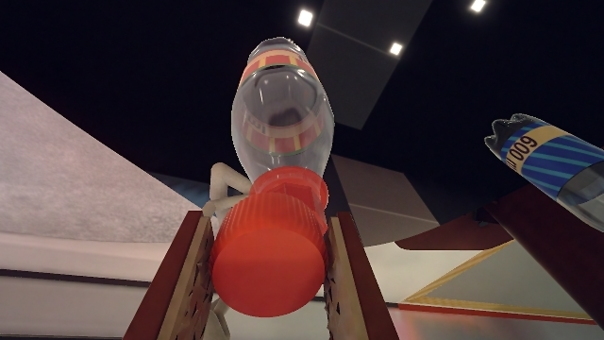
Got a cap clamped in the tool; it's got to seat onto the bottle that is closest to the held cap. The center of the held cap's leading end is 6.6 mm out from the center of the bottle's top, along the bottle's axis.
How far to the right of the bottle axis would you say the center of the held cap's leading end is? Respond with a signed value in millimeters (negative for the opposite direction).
-6.9
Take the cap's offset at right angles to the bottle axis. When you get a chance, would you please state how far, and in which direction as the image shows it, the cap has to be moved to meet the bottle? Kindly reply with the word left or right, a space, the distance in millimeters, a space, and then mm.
right 6.9 mm
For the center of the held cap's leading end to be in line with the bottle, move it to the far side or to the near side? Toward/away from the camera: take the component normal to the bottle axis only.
far side
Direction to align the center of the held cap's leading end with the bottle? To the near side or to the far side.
far side
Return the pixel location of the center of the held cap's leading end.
(270, 237)
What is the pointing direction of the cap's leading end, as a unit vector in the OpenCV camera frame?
[-0.11, -0.33, 0.94]
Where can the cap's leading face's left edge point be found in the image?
(219, 240)
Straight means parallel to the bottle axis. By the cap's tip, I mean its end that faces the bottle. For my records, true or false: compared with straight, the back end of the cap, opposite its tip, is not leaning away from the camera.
True
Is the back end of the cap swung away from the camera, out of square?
No
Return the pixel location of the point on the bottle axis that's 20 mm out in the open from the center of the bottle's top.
(296, 289)
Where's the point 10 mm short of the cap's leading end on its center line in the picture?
(270, 259)
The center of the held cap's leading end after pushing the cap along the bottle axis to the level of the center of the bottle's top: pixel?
(270, 220)
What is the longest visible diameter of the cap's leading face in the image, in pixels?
101
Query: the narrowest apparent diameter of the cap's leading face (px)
85
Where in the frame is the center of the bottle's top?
(291, 232)
